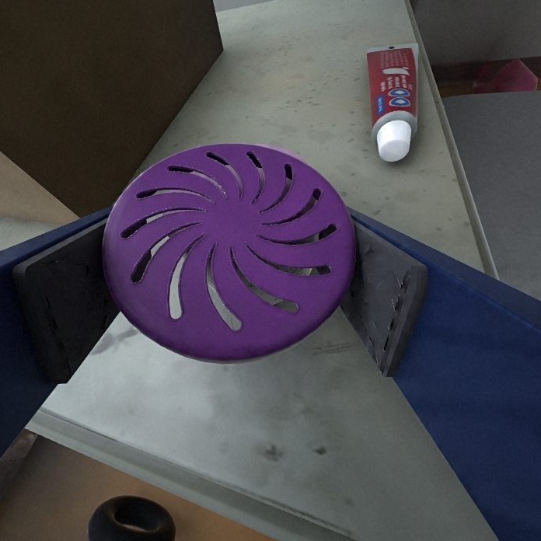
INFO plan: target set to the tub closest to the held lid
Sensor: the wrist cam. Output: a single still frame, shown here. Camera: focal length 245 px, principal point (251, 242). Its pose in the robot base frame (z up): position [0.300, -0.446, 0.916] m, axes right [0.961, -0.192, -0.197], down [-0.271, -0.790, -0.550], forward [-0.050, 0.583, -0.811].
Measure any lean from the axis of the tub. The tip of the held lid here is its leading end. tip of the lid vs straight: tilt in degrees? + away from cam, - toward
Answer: +7°
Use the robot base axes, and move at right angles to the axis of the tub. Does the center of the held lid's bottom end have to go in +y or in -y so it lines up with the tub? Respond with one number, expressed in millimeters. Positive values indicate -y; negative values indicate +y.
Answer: -25.6
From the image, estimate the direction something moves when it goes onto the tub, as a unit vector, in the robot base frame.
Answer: [0.00, 0.00, -1.00]
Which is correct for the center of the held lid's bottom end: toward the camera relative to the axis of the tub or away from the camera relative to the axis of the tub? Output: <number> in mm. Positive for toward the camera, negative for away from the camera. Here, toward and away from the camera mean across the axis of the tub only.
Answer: 25.1
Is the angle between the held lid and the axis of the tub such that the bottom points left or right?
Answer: Left
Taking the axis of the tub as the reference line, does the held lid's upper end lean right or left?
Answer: Right
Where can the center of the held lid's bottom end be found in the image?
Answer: (233, 238)
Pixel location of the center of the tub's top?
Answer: (236, 192)
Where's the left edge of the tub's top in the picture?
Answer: (162, 221)
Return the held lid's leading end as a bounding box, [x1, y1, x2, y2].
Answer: [114, 160, 347, 363]
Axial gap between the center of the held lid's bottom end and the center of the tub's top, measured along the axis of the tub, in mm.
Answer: 7.7 mm
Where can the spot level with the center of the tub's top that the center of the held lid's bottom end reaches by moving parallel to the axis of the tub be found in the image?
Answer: (239, 252)
